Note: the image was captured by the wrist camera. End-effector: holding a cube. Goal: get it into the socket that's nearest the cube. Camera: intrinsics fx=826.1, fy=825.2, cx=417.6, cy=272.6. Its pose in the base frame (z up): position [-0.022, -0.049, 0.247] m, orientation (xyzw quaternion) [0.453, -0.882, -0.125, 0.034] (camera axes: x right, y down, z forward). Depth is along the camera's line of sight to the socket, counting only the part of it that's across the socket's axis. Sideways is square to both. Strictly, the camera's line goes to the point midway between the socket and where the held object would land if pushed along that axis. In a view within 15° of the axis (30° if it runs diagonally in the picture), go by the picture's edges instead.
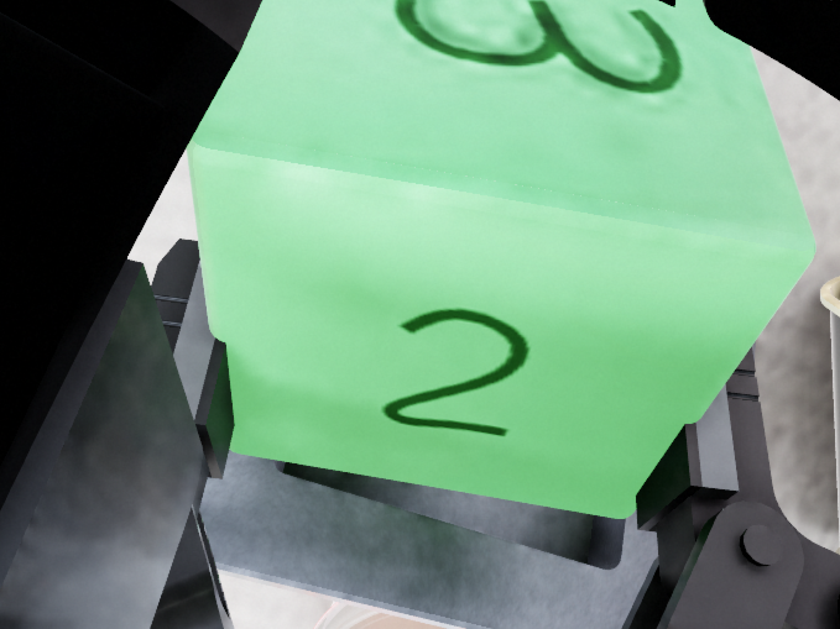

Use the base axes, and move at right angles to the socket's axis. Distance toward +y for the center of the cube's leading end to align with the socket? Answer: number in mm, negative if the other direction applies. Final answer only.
-8.8

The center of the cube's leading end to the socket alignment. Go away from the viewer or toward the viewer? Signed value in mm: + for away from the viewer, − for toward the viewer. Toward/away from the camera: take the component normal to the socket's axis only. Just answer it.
5.2

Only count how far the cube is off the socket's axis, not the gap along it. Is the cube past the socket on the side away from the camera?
No
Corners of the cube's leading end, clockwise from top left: (293, 174), (600, 215), (632, 522), (216, 472)
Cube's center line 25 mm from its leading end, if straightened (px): (454, 274)
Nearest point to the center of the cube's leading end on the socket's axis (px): (492, 318)
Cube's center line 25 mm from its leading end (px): (457, 237)
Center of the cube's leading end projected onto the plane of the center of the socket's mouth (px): (429, 354)
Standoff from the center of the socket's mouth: 20.2 mm
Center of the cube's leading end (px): (438, 323)

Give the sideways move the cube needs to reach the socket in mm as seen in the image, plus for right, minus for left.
+9.5 mm

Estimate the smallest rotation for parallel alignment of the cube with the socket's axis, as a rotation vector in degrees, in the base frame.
[-12, -13, -1]

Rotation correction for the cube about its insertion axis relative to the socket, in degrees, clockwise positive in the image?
+6

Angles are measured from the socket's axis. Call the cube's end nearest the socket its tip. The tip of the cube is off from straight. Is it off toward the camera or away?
toward

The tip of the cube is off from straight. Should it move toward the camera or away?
away

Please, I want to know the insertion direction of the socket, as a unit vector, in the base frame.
[-0.42, 0.46, -0.78]
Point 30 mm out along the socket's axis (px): (500, 301)

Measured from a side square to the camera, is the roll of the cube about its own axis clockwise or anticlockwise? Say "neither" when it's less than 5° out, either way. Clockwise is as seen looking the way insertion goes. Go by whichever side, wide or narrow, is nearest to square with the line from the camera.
Anticlockwise

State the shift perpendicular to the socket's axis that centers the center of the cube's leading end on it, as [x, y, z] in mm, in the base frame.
[-5.8, -8.8, -2.0]
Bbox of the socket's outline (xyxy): [263, 164, 658, 570]
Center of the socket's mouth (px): (477, 349)
